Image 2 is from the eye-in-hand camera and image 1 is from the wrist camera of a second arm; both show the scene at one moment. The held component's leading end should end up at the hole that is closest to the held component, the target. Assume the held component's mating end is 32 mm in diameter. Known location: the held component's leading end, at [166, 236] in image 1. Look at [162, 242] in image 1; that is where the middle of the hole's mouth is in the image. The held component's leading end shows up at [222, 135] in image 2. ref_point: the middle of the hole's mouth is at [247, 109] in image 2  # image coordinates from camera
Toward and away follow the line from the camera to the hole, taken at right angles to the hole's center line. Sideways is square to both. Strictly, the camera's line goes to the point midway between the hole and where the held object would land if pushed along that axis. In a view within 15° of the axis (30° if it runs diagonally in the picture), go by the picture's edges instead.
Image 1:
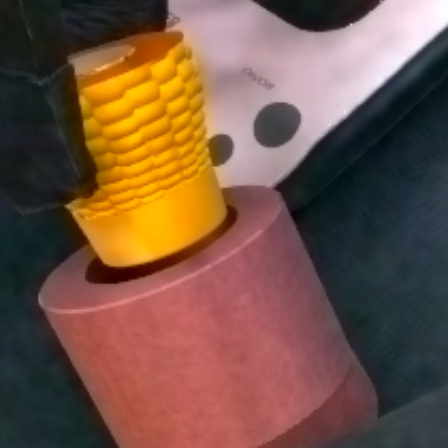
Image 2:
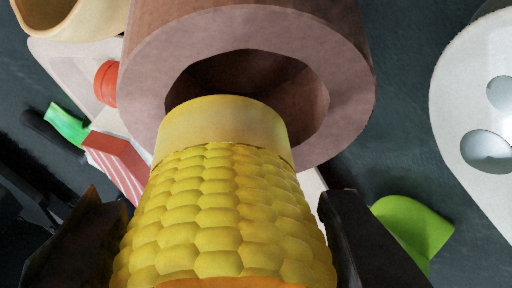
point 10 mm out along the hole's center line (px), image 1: [142, 202]
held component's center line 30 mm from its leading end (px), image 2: [224, 272]
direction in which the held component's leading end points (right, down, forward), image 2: [-0.04, -0.80, 0.60]
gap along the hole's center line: 3 mm
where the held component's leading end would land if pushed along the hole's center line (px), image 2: [222, 123]
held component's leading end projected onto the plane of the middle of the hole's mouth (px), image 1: [172, 248]

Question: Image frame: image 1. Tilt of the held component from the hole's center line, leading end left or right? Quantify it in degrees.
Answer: left, 1°

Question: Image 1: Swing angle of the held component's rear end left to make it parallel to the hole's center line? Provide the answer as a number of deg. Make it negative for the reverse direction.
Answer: 1

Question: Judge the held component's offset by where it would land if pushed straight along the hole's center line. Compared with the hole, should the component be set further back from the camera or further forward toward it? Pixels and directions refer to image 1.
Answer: Further back

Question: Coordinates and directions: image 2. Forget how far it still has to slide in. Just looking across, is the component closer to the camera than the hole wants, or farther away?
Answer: farther away

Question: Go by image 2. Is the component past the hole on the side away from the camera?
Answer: Yes
